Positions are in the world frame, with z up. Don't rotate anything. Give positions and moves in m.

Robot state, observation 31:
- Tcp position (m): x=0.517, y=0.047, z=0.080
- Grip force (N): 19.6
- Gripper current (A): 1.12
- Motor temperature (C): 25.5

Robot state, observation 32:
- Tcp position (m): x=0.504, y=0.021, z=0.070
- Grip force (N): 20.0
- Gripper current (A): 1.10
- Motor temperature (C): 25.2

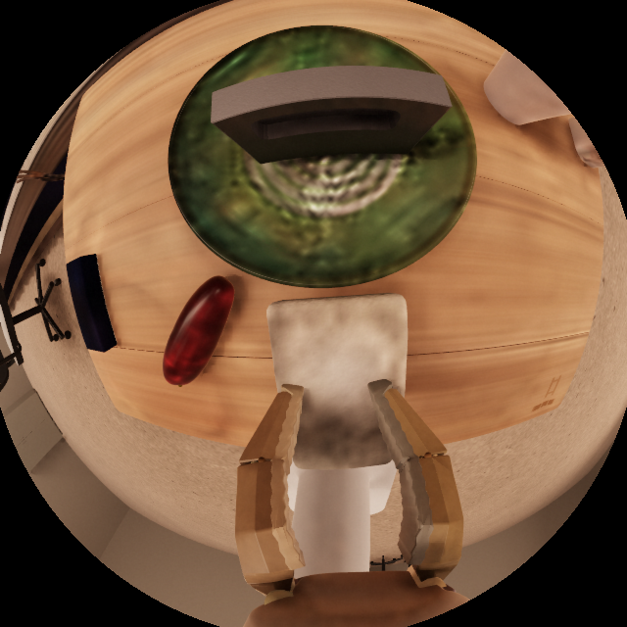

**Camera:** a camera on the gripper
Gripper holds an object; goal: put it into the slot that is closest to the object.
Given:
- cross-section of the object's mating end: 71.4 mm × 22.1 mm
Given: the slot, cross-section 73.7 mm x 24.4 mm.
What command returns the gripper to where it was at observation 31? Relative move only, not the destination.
x=0.013, y=0.026, z=0.010

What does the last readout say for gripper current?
1.10 A
